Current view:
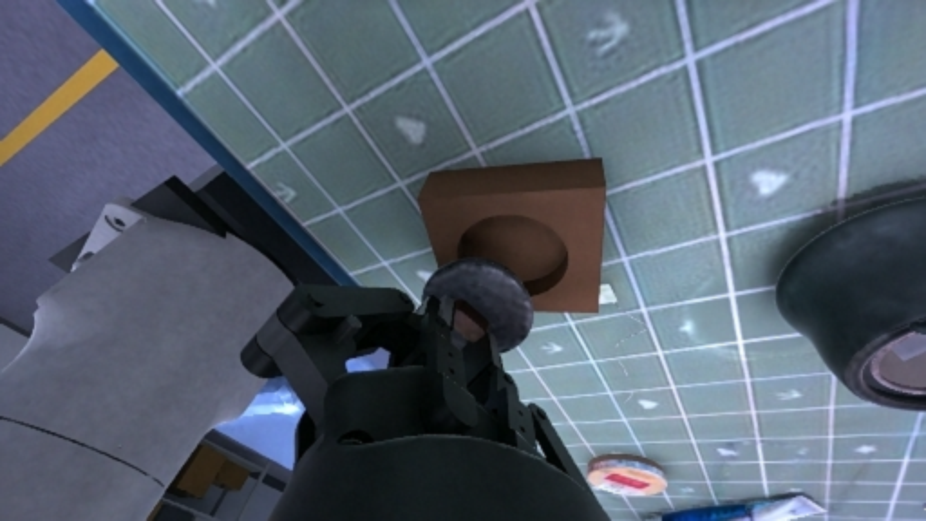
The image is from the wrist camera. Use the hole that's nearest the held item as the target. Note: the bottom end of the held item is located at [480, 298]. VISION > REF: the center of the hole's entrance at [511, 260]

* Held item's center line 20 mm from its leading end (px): [472, 320]
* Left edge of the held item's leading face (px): [436, 287]
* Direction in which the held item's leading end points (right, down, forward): [0.25, -0.48, 0.84]
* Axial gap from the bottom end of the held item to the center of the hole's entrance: 15.4 mm
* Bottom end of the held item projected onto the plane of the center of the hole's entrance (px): [484, 278]
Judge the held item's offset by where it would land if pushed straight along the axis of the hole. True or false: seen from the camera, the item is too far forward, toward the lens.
False
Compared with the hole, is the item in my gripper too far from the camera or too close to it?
It's too far from the camera.
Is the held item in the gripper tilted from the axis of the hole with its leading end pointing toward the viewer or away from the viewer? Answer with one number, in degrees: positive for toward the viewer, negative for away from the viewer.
-13
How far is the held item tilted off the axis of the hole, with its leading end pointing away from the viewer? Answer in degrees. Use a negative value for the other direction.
13
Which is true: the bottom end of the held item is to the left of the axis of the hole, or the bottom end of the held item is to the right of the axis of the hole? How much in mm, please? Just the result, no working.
Left, 12.8 mm
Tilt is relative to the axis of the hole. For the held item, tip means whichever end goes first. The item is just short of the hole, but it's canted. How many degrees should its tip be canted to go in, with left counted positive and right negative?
+5°
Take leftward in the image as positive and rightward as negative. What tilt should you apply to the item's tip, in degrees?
5°
